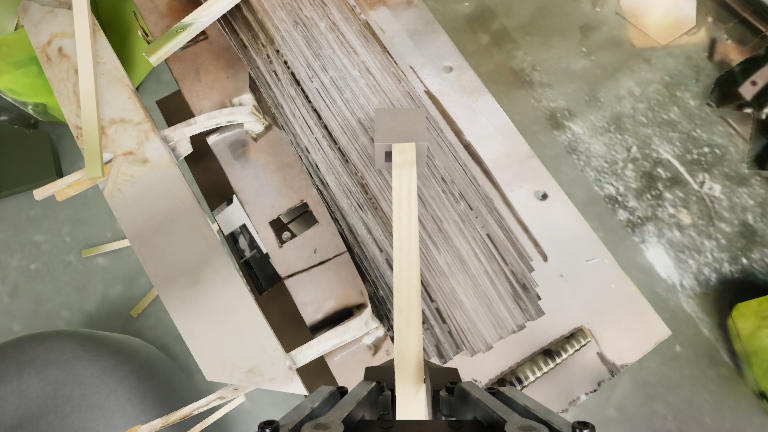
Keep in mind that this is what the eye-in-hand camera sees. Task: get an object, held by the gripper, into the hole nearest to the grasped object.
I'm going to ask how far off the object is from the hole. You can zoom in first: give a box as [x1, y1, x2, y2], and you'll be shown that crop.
[320, 110, 470, 260]
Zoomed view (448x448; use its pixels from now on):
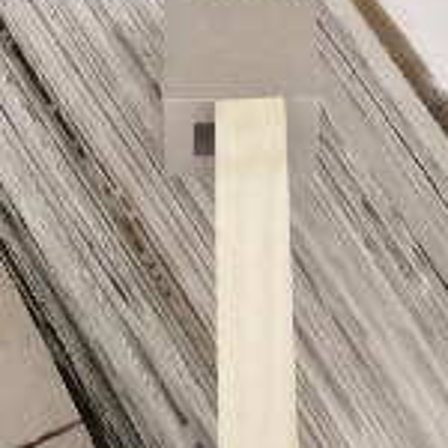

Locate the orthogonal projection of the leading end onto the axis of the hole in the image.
(235, 149)

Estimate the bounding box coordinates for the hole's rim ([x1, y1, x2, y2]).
[192, 122, 279, 156]

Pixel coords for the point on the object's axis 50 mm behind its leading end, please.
(253, 324)

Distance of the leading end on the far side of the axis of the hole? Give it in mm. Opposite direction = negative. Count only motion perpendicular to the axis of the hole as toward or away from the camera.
-12.2

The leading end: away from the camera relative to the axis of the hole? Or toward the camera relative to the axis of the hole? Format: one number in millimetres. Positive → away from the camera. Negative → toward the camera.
-12.2

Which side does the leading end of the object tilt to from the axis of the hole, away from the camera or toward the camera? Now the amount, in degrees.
Toward, 12 deg

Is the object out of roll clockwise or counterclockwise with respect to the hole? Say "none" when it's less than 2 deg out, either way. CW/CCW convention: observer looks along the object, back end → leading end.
Counterclockwise

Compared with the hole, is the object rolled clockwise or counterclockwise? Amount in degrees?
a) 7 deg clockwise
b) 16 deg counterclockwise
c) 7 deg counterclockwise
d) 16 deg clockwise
c

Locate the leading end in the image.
(250, 107)

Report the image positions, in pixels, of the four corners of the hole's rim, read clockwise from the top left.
(192, 123), (279, 122), (277, 155), (192, 156)

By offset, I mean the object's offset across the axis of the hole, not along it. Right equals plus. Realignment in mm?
-3.4 mm

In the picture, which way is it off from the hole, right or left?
right

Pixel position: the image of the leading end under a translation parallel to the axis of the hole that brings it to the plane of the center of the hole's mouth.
(249, 97)

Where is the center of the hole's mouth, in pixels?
(235, 139)

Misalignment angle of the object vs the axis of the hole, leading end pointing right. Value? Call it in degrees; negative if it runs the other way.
1

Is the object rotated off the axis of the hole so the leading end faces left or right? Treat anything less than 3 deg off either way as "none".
none

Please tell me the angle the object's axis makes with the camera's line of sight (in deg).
56 deg

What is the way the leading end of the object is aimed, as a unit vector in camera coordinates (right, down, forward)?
[0.00, -0.90, 0.43]
